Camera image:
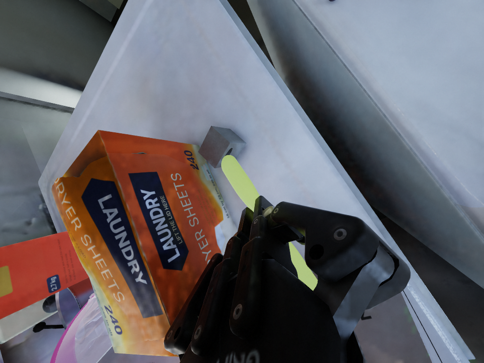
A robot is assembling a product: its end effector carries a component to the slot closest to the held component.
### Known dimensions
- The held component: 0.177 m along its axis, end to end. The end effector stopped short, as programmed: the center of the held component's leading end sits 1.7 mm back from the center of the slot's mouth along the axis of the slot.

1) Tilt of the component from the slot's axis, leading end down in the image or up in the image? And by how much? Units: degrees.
Up, 12°

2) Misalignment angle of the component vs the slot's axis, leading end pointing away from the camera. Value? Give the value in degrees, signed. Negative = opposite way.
5
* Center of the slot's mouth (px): (227, 155)
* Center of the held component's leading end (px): (224, 157)
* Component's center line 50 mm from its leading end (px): (247, 193)
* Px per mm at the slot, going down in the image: 0.9
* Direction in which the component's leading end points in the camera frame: [-0.52, -0.80, 0.31]
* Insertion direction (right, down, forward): [-0.70, -0.67, 0.24]
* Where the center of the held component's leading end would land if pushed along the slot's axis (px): (223, 156)
